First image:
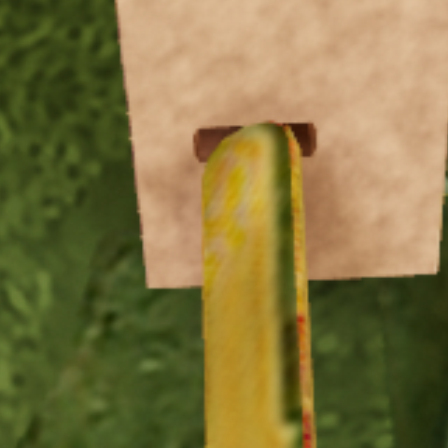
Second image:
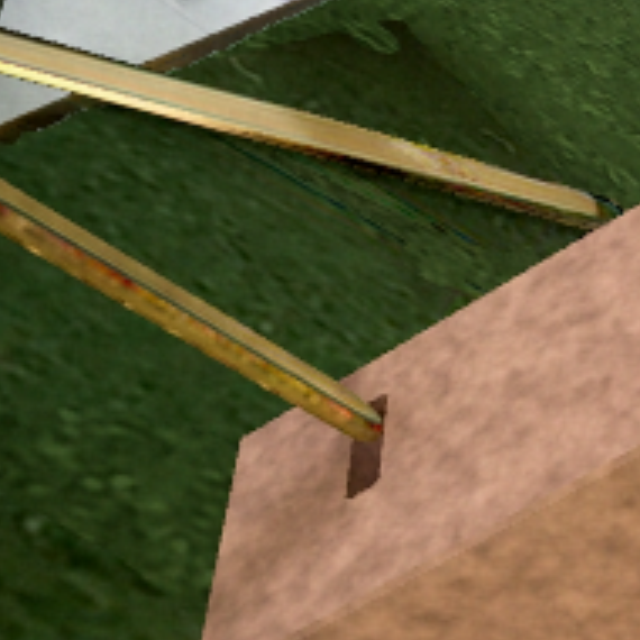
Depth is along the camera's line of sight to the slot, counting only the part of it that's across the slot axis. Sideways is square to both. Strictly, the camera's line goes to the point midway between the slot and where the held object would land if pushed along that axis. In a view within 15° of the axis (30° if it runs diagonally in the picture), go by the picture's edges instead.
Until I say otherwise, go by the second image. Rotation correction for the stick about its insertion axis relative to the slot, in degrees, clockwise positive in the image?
+26.8

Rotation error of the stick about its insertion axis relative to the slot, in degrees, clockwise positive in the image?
-26.8

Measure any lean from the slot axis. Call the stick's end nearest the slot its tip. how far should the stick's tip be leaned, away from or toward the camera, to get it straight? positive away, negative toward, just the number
+8.1°

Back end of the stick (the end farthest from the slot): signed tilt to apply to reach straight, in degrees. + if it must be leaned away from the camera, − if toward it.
-8.1°

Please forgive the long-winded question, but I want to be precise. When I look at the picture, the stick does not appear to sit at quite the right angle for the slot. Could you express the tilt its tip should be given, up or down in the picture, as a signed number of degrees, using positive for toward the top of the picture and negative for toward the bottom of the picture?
-10.4°

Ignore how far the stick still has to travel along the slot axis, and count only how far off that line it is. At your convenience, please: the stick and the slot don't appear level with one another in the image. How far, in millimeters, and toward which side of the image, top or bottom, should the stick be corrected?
Toward the bottom, 2 mm

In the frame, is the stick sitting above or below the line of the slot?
Above
